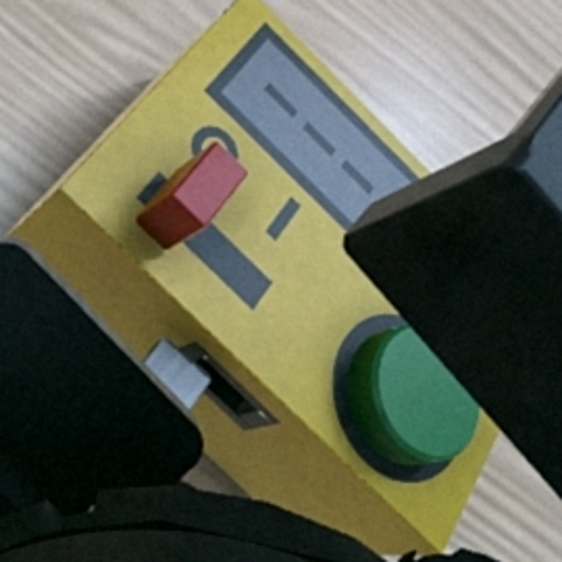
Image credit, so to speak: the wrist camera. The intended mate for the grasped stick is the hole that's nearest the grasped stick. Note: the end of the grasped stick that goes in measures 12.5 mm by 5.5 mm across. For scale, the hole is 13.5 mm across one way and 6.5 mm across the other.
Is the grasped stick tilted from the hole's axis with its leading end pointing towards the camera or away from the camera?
Away
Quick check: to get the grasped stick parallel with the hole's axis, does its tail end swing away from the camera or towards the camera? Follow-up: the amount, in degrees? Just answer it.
Away, 8°
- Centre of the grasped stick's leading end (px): (184, 359)
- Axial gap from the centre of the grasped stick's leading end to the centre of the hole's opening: 3.2 mm
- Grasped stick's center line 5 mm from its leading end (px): (171, 377)
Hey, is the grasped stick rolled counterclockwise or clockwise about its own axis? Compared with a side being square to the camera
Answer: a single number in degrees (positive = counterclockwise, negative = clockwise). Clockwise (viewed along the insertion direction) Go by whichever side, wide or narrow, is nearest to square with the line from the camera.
-7
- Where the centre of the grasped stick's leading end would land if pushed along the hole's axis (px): (192, 347)
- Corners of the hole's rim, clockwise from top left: (186, 366), (203, 359), (255, 409), (236, 413)
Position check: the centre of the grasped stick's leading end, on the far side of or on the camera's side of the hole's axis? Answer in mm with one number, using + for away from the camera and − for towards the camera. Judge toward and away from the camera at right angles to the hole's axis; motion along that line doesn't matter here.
-7.5
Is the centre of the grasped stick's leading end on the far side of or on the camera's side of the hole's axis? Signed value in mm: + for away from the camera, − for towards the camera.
-7.5
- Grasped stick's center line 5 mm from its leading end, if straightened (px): (170, 378)
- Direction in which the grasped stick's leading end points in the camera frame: [0.52, -0.56, 0.65]
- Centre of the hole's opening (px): (220, 387)
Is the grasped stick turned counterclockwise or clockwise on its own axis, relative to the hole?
Counterclockwise
